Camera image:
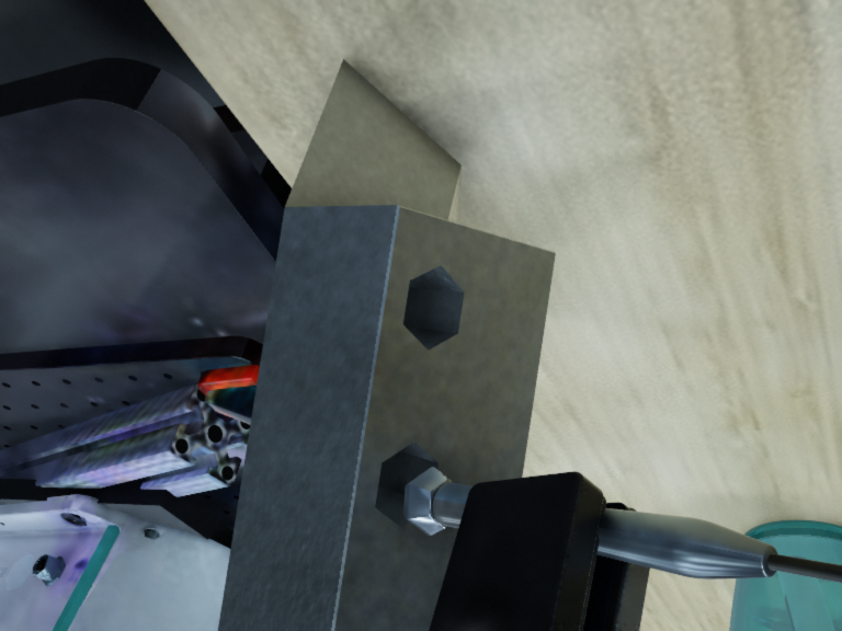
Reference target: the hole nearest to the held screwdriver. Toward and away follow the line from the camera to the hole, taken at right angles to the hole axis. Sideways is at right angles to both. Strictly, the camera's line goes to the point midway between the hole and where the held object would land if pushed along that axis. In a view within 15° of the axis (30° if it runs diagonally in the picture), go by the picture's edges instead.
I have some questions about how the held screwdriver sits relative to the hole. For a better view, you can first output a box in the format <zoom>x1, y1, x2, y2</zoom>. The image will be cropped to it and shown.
<zoom>320, 380, 520, 580</zoom>
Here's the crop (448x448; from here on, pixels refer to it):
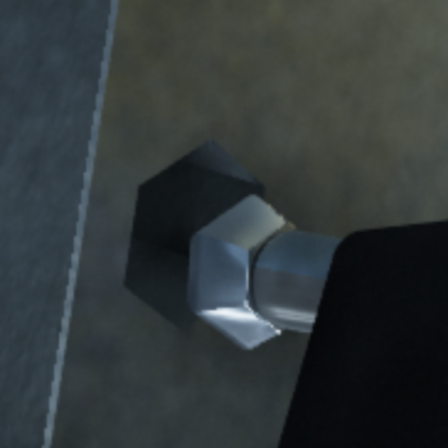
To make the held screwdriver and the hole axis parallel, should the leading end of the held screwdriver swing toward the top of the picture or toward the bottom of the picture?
up
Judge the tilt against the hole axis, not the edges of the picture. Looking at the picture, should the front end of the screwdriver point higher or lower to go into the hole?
higher
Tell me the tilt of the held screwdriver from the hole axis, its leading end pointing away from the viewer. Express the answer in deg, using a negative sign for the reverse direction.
8
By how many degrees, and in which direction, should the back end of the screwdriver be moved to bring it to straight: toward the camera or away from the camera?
8°, away from the camera
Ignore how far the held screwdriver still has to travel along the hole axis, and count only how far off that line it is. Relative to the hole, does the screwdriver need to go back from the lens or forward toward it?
Back from the lens, 2.3 mm.
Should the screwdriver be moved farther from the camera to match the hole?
Yes
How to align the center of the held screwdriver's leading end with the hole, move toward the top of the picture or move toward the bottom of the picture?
up
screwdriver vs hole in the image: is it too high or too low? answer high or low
low
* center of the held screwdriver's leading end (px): [226, 267]
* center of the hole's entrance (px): [196, 234]
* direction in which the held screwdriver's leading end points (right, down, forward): [-0.62, 0.06, 0.78]
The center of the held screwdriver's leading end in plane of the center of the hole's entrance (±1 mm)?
no
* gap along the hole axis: 0.67 cm
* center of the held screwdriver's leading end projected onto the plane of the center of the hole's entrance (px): [172, 248]
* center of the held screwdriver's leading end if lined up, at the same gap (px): [251, 253]
